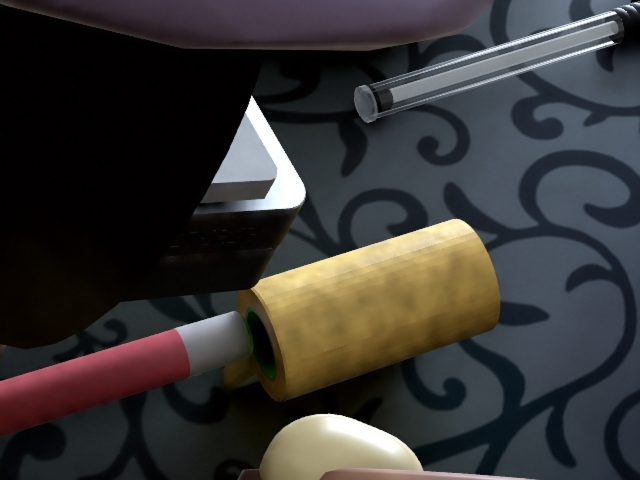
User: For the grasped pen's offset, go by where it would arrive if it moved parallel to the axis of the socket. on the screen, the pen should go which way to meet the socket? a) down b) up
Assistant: a

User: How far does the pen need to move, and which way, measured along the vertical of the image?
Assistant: 3 mm toward the bottom

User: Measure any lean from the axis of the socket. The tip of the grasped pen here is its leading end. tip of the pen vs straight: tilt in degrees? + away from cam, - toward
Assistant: +2°

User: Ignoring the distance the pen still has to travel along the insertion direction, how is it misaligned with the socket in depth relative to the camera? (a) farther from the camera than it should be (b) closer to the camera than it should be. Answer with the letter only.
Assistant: a
